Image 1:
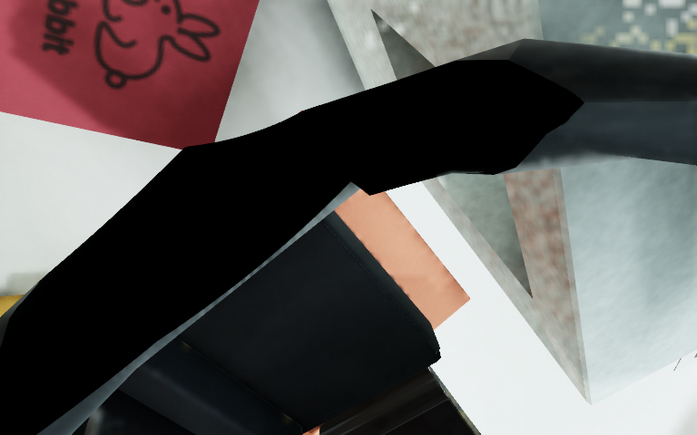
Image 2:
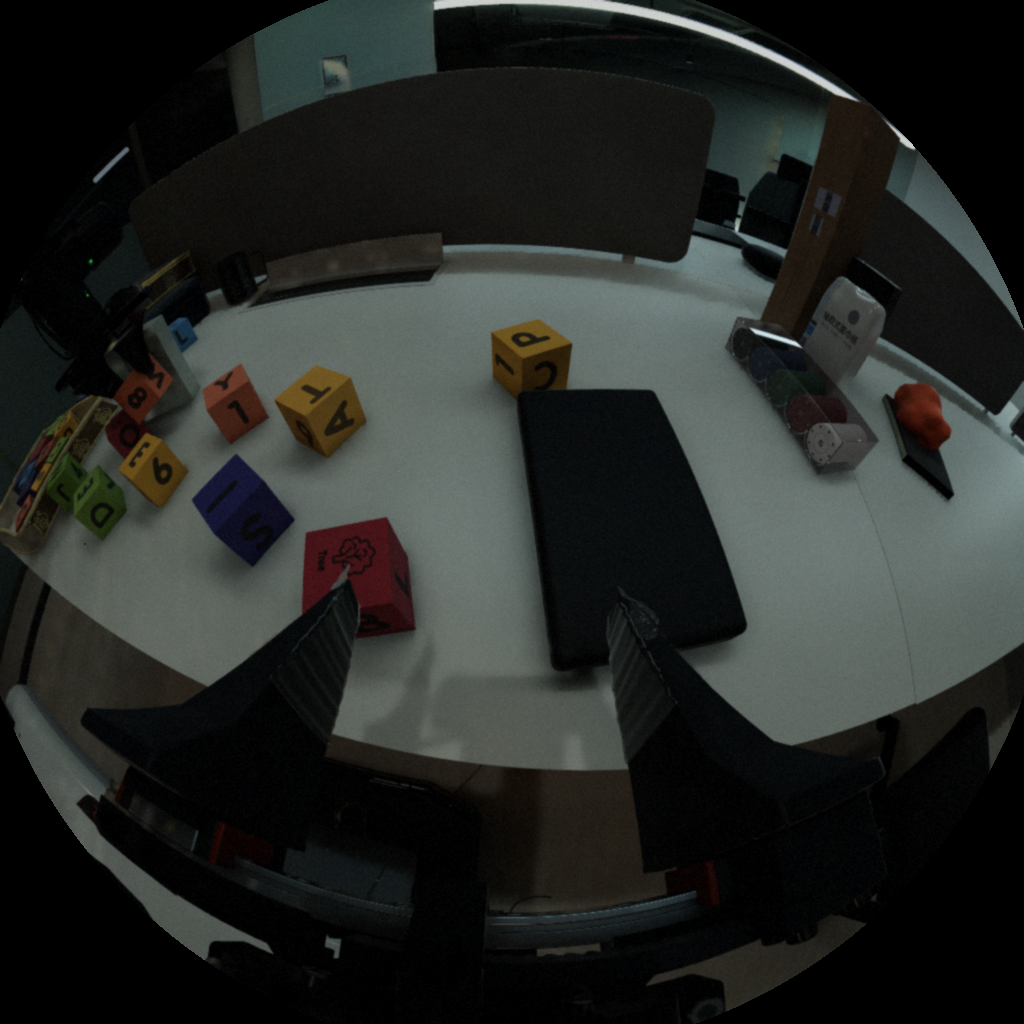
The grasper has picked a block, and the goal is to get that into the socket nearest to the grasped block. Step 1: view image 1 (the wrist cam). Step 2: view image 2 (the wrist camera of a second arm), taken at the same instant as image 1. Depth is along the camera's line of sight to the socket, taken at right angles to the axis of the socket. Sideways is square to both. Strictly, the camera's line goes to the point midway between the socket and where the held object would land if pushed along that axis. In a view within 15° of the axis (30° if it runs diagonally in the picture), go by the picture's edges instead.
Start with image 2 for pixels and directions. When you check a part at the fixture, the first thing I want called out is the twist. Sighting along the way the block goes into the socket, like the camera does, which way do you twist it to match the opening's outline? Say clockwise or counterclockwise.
clockwise
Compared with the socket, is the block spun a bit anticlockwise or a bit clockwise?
anticlockwise
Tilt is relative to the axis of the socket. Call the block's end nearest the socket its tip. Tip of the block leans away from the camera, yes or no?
Yes
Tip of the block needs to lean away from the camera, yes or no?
No
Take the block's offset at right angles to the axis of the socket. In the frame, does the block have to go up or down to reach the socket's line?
It has to go up in the frame.
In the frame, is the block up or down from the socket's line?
It's down from the line in the frame.
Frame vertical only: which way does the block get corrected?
Toward the top
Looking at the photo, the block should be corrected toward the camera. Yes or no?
No
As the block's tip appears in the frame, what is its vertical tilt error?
Tip tilted down
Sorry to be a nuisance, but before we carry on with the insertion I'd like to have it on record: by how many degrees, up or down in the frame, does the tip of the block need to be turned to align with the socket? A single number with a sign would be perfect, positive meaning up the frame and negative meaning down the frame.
+4°
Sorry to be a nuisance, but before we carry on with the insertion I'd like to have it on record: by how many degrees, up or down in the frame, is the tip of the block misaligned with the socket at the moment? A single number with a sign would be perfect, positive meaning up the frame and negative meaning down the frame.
-4°
